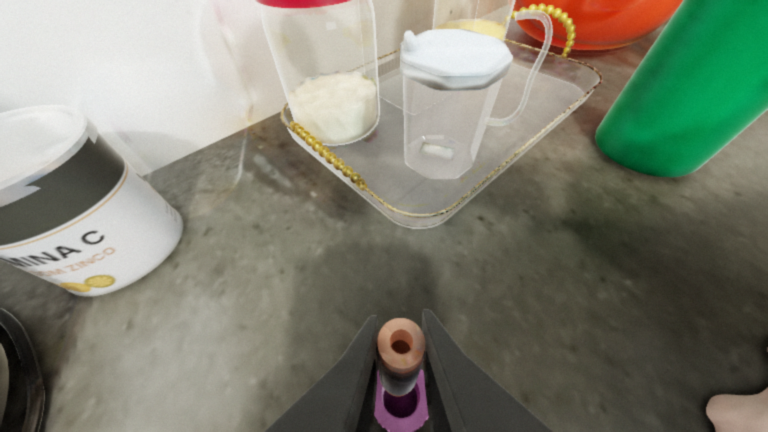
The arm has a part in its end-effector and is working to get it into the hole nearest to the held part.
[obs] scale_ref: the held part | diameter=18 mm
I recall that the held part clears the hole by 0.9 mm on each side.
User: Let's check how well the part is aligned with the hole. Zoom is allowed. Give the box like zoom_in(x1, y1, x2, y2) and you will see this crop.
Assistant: zoom_in(350, 292, 490, 432)
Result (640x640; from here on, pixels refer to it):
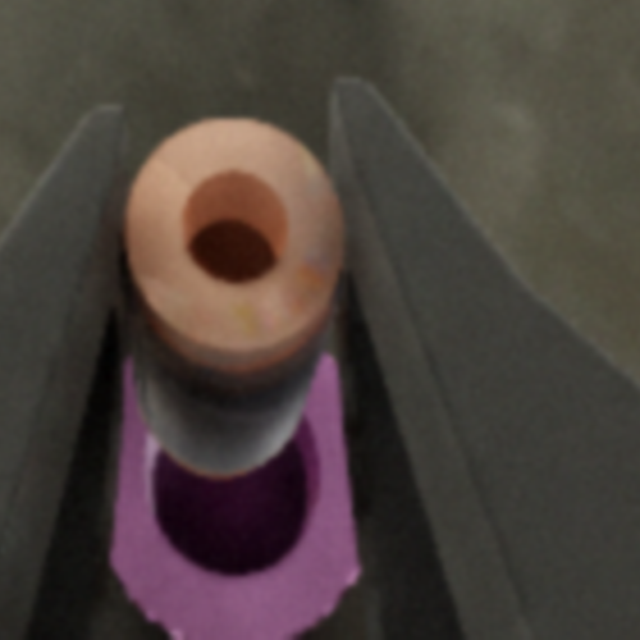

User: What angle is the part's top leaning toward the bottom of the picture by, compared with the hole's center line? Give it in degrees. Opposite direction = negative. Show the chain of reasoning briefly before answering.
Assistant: Lower end at (218, 389)
50 mm back along its center line: (231, 255)
If it were straight, that would be at (220, 291)
The difference has a component of 36.9 px toward the top of the picture
At about 13.89 px/mm, that's 36.9 / 13.89 = 2.7 mm
Its top leans asin(2.7 / 50) = 3° that way, so its lower end points toward the bottom of the picture
Final answer: -3

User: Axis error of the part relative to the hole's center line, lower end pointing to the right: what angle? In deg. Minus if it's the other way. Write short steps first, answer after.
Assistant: Lower end at (218, 389)
50 mm back along its center line: (231, 255)
If it were straight, that would be at (220, 291)
The difference has a component of 12.1 px to the right
At about 12.72 px/mm, that's 12.1 / 12.72 = 1.0 mm
Its top leans asin(1.0 / 50) = 1° that way, so its lower end points to the left
Final answer: -1

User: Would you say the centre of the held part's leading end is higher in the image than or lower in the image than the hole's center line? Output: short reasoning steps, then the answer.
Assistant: Lower end at (218, 389), hole at (231, 467)
Gap along the axis ≈ 11.2 mm
Pushed straight in, it lands at (217, 404)
Its miss has a component of 63.1 px toward the top of the picture
Scale that way ≈ 10.2 px/mm
Offset = 63.1 / 10.2 = 6.2 mm
Final answer: higher

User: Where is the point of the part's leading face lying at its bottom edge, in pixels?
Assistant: (220, 478)

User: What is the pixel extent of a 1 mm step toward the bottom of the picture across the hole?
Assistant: 10.5

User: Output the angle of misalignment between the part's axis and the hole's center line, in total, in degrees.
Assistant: 3
